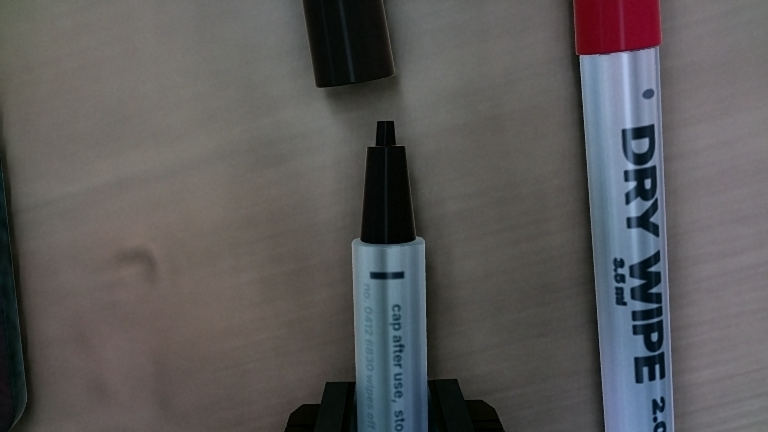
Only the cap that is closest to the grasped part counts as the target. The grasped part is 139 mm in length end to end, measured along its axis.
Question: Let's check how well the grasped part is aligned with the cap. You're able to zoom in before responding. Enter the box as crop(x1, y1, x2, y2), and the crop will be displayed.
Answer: crop(230, 30, 470, 270)
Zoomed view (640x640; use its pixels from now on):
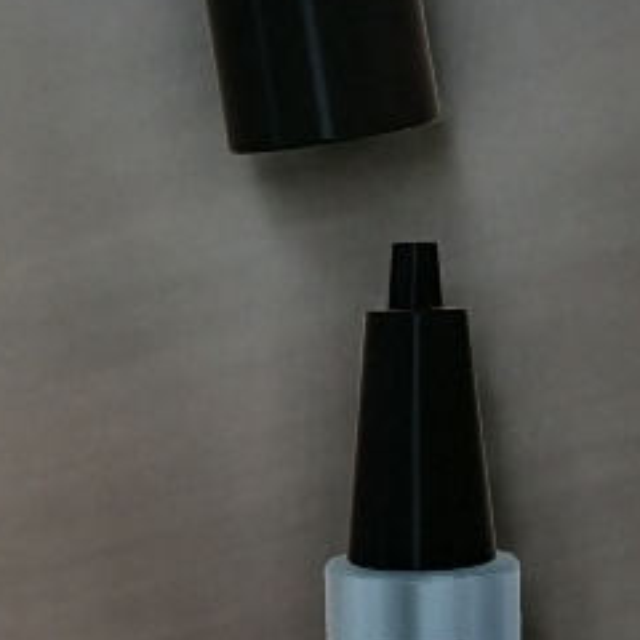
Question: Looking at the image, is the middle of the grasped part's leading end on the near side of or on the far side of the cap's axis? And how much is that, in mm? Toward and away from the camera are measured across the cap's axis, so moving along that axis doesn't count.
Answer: Can't tell exactly from this view: somewhere between 10 mm to the near side and 5 mm to the far side. A closer look or another angle would help.
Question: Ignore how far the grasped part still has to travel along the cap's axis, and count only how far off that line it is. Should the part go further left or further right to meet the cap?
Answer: left
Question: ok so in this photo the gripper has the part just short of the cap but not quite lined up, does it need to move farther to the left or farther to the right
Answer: farther to the left
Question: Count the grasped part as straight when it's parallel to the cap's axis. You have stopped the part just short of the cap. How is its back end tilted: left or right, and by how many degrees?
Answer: Left, 8°
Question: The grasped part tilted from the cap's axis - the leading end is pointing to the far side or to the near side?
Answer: Far side
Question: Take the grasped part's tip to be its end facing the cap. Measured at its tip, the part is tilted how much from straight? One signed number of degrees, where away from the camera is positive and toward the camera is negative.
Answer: +7°
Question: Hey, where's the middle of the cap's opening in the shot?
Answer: (335,136)
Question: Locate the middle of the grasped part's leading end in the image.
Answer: (414,242)
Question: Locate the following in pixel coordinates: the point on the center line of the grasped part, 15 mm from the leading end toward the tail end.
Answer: (418,435)
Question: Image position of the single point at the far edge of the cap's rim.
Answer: (335,131)
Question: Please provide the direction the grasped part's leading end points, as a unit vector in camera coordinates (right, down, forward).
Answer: [-0.02, -0.99, -0.13]
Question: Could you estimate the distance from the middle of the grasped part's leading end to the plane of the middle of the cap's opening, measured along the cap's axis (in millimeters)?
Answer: 9
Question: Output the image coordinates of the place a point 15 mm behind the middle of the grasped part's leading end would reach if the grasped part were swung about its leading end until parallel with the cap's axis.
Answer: (444,429)
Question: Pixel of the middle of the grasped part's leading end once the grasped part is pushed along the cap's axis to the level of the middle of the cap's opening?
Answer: (396,128)
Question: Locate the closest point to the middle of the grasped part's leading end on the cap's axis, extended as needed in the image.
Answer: (354,248)
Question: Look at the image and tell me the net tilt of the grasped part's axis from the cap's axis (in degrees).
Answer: 10
